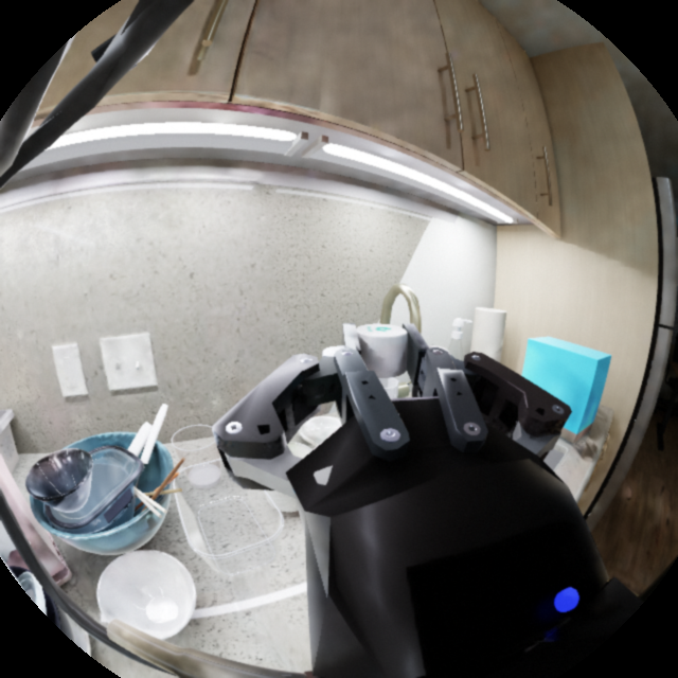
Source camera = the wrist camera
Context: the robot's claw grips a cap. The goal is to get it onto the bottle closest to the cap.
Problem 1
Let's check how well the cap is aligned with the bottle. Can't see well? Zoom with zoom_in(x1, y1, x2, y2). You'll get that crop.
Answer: zoom_in(310, 320, 420, 430)
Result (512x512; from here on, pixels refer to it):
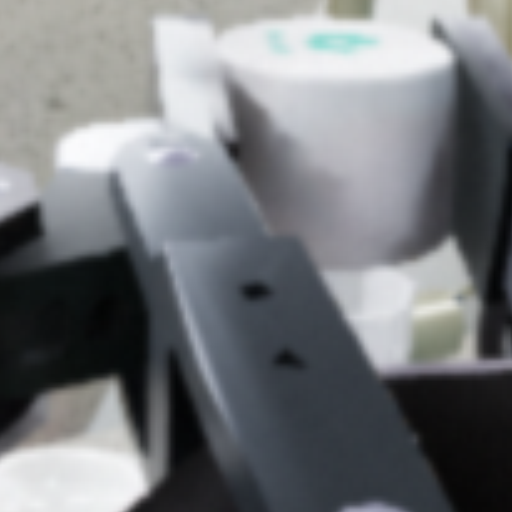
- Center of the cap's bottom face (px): (325, 220)
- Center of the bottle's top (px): (320, 285)
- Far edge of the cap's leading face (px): (327, 176)
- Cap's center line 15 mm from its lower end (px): (331, 109)
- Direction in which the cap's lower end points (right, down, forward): [-0.01, 0.96, 0.29]
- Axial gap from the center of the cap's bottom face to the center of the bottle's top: 12.7 mm
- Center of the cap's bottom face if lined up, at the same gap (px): (326, 198)
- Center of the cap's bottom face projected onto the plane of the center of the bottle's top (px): (318, 311)

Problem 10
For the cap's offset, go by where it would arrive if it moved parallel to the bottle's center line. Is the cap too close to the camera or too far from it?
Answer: Too close

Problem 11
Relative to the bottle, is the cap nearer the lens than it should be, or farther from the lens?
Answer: Nearer

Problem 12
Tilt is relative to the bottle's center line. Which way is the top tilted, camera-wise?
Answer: Toward the camera.
